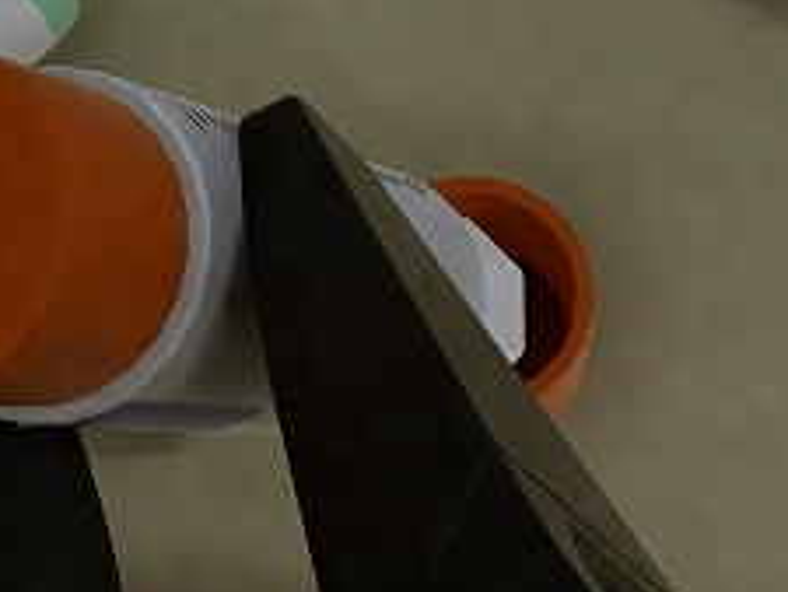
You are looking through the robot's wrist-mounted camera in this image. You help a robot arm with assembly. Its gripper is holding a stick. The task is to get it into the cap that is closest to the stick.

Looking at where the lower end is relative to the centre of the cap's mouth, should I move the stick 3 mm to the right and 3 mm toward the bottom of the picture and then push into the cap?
No. That move goes the wrong way. Swing the stick's top 18 degrees to the right and 10 degrees toward the top of the picture, pivoting on its lower end. Shift the stick 3 mm to the right and 3 mm toward the top of the picture. Then guide it straight in.
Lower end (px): (432, 315)
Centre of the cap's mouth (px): (469, 295)
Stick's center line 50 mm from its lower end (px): (160, 265)
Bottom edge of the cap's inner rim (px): (467, 400)
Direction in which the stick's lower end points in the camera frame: [0.25, 0.10, 0.96]
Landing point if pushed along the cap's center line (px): (434, 331)
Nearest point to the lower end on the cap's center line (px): (469, 277)
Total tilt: 21 degrees
